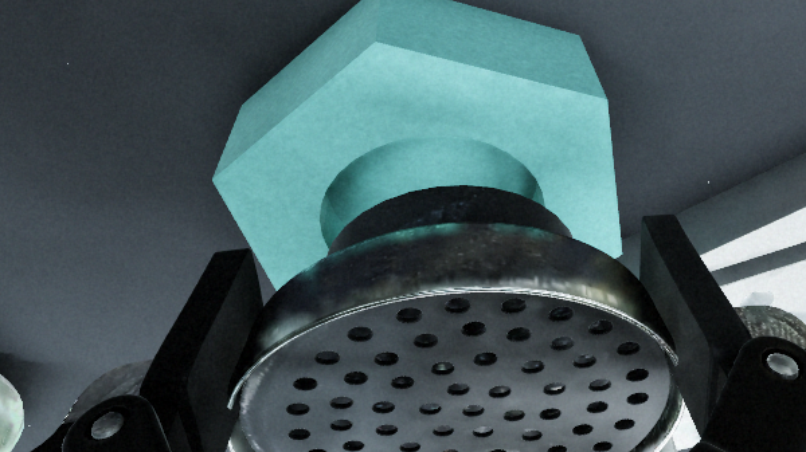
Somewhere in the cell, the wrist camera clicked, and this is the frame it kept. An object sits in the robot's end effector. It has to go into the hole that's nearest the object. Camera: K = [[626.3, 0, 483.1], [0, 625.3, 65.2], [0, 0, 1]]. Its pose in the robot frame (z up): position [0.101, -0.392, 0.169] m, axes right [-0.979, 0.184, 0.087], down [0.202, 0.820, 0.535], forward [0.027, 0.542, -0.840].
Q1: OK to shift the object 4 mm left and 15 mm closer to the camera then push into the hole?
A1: No. That move goes the wrong way. Shift the object 4 mm left and 15 mm farther from the camera. Then push it straight in.
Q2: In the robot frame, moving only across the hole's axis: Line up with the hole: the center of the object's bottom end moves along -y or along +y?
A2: +y
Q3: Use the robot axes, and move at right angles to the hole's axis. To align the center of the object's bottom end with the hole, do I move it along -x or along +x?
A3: +x
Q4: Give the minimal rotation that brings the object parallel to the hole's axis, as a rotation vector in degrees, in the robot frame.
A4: [1, 0, 0]
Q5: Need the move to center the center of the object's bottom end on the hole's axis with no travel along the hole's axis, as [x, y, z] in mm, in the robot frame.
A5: [7.1, 13.5, 0.0]
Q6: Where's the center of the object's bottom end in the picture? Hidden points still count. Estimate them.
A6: (453, 274)
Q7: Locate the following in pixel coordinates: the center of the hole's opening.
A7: (434, 221)
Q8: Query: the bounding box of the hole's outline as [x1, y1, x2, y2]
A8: [319, 136, 545, 293]
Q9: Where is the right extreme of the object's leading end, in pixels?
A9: (578, 265)
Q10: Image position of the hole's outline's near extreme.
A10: (429, 133)
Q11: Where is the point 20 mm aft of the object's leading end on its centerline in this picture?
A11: (457, 350)
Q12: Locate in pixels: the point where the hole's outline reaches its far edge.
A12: (438, 294)
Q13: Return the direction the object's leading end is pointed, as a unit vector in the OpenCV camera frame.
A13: [-0.09, -0.56, 0.83]
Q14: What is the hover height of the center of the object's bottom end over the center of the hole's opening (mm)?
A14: 32
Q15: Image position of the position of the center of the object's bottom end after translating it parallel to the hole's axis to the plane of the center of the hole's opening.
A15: (447, 184)
